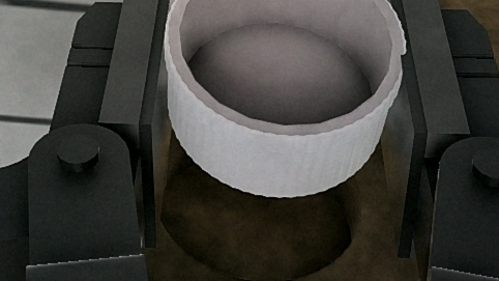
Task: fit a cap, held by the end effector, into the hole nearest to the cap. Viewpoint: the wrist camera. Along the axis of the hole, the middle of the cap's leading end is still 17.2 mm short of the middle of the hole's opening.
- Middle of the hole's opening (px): (257, 192)
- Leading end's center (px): (274, 107)
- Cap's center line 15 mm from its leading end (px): (284, 43)
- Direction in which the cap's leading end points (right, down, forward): [0.00, 0.66, 0.75]
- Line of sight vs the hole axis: 39 degrees
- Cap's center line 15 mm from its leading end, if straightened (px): (286, 32)
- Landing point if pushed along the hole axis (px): (262, 183)
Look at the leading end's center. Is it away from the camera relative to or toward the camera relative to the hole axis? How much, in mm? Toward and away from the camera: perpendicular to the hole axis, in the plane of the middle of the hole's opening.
Away, 2 mm
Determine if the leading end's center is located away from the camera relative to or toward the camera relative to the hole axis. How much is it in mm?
Away, 2 mm
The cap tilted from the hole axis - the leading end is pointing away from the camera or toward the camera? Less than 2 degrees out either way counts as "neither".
Away
